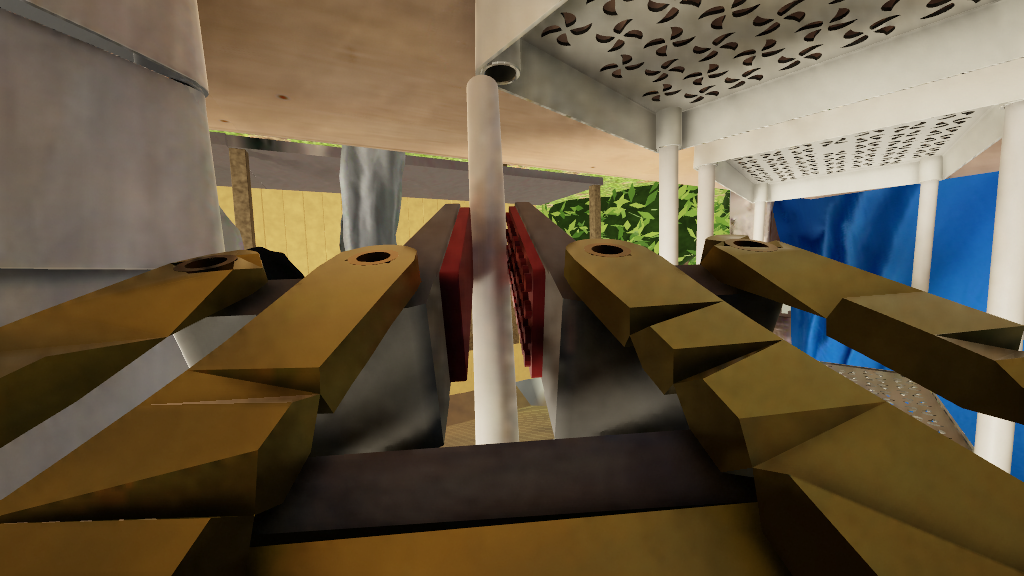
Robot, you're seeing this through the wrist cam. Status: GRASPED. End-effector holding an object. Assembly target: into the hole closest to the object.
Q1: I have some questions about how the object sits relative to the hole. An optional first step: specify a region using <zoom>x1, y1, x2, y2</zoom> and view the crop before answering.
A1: <zoom>400, 20, 600, 220</zoom>
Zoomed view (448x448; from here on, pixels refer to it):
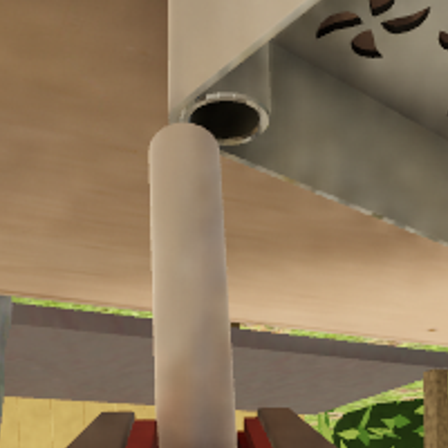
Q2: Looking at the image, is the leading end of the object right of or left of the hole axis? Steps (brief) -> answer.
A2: Leading end at [184, 152], hole at [225, 122]
Gap along the axis ≈ 7.6 mm
Pushed straight in, it lands at [182, 106]
Its miss has a component of 41.9 px left
Scale that way ≈ 5.7 px/mm
Offset = 41.9 / 5.7 = 7.4 mm
Final answer: left
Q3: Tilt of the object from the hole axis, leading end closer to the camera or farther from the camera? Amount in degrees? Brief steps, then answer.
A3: If it were straight, the object would be seen about 63° from end-on
It's seen about 43° from end-on
Its back end leans 63 - 43 = 20° closer to the camera, so its leading end points farther from the camera
Final answer: 20° farther
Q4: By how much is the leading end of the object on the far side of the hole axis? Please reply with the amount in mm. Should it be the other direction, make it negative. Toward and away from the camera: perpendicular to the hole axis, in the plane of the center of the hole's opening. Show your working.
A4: Leading end at [184, 152], hole at [225, 122]
Gap along the axis ≈ 7.6 mm
Pushed straight in, it lands at [182, 106]
Its miss has a component of 15.6 px closer to the camera
Scale that way ≈ 3.27 px/mm
Offset = 15.6 / 3.27 = 4.8 mm
Final answer: -4.8
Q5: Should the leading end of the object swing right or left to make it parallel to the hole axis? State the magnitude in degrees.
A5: 1° right
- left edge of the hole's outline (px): [190, 122]
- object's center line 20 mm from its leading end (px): [188, 247]
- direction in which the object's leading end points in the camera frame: [-0.06, -0.96, 0.29]
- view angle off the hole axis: 62°
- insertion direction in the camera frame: [-0.03, -1.00, -0.07]
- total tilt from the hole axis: 21°
